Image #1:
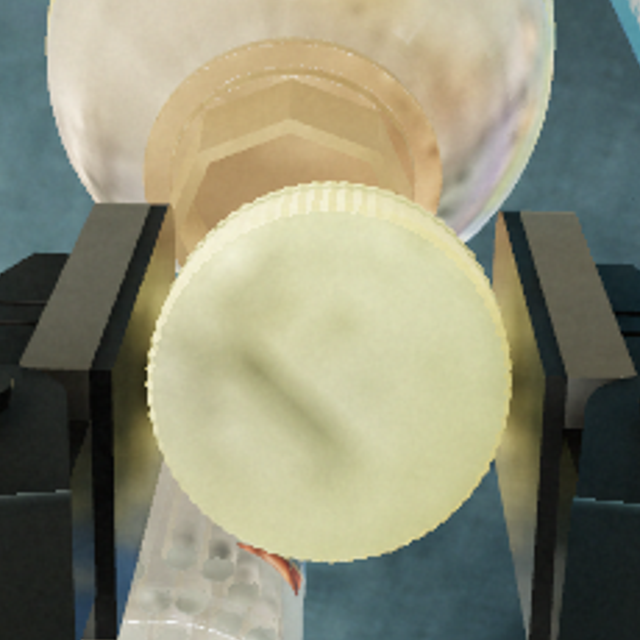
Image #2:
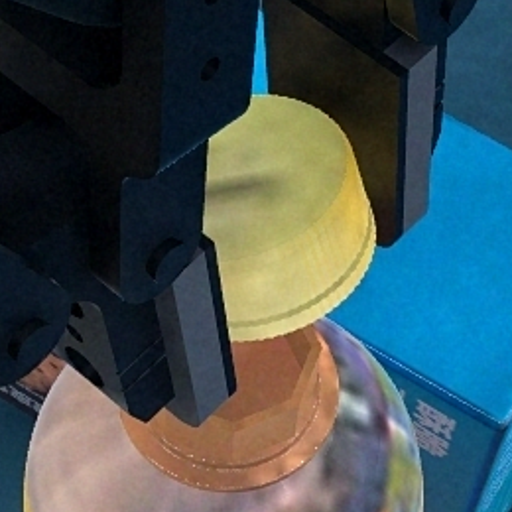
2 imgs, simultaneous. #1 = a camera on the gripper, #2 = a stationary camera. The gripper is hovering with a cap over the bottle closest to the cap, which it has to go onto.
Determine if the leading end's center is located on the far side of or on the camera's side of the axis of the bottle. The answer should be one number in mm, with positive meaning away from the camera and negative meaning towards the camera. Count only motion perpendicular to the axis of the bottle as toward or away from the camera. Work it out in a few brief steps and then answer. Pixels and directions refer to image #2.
Image #2: leading end at (258, 250), bottle at (230, 348)
Image #1: leading end at (332, 351), bottle at (290, 234)
Let g be the gap along the axis, d the offset away from image #2's camera, and s the offset to the right in image #2
s ≈ 2.5 mm
In image #2 it looks 12.7 mm out along the axis: 0.46 g + 0.89 d - 0.01 s = 12.7
In image #1 it looks 10.2 mm out along the axis: 0.47 g - 0.57 d + 0.67 s = 10.2
Solving: g = 21.8 mm, d = 3.0 mm
=> 3.0

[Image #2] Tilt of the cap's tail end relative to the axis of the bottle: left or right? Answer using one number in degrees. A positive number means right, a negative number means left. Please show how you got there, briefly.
Leading end at (258, 250)
10 mm back along its center line: (240, 195)
If it were straight, that would be at (262, 209)
The difference has a component of 22.2 px left
At about 8.19 px/mm, that's 22.2 / 8.19 = 2.7 mm
Its tail end leans asin(2.7 / 10) = 16° that way, so its leading end points right
=> -16

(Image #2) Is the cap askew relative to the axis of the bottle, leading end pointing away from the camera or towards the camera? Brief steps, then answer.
Leading end at (258, 250)
10 mm back along its center line: (240, 195)
If it were straight, that would be at (262, 209)
The difference has a component of 14.3 px away from the camera
At about 6.98 px/mm, that's 14.3 / 6.98 = 2.0 mm
Its tail end leans asin(2.0 / 10) = 12° that way, so its leading end points towards the camera
=> towards
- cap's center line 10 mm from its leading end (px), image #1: (332, 377)
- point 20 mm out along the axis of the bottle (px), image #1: (287, 339)
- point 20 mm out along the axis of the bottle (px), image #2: (236, 277)
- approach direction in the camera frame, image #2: [-0.10, 0.45, 0.89]
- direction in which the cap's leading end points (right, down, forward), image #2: [0.17, 0.62, 0.76]
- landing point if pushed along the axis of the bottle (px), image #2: (250, 330)
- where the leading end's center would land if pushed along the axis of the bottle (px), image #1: (330, 235)

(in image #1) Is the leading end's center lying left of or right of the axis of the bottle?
right

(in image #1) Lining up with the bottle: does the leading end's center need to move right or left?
left
